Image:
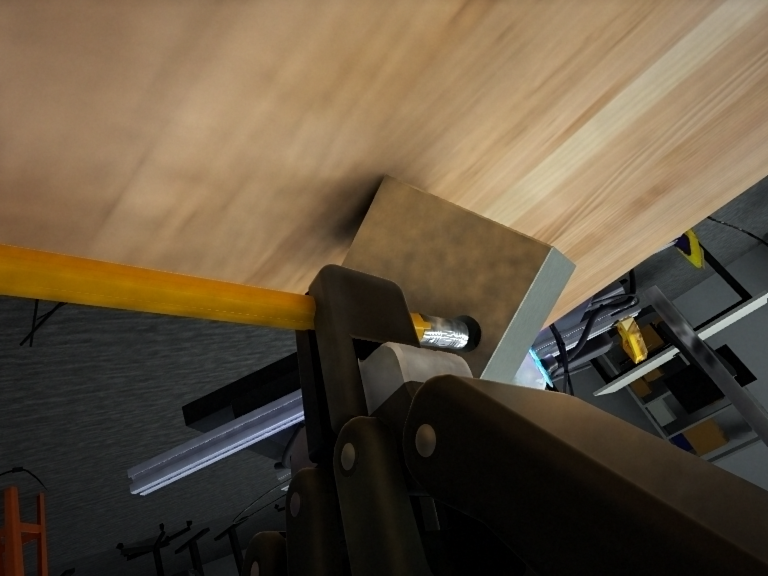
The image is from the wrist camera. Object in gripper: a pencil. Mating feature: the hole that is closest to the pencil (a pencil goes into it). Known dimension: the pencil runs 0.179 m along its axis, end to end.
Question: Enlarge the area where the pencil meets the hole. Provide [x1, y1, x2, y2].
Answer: [410, 310, 510, 410]
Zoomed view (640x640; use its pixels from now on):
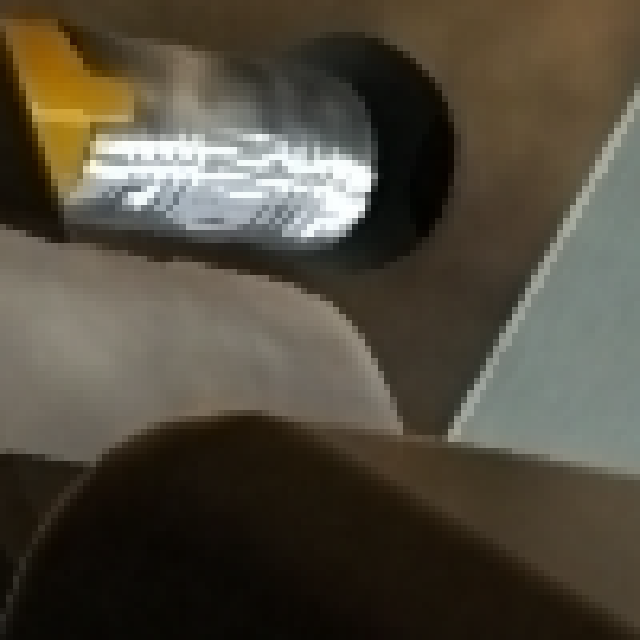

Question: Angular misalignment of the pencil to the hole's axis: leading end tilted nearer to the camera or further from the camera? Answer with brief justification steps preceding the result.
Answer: If it were straight, the pencil would be seen about 26° from end-on
It's seen about 45° from end-on
Its back end leans 45 - 26 = 19° further from the camera, so its leading end points nearer to the camera
Answer: Nearer

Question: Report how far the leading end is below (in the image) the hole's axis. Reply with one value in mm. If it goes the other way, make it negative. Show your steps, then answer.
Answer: Leading end at [313, 162], hole at [340, 153]
Gap along the axis ≈ 3.5 mm
Pushed straight in, it lands at [349, 168]
Its miss has a component of 13.7 px toward the bottom of the picture
Scale that way ≈ 23.27 px/mm
Offset = 13.7 / 23.27 = 0.6 mm
Answer: 0.6

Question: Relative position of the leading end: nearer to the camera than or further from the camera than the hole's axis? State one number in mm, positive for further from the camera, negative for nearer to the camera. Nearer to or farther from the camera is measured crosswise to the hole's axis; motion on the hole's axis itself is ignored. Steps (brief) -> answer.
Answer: Leading end at [313, 162], hole at [340, 153]
Gap along the axis ≈ 3.5 mm
Pushed straight in, it lands at [349, 168]
Its miss has a component of 11.4 px nearer to the camera
Scale that way ≈ 21.33 px/mm
Offset = 11.4 / 21.33 = 0.5 mm
Answer: -0.5

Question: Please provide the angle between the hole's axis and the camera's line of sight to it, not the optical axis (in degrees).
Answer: 25

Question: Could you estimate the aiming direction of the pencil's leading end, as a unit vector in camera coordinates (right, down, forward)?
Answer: [0.80, 0.16, 0.58]
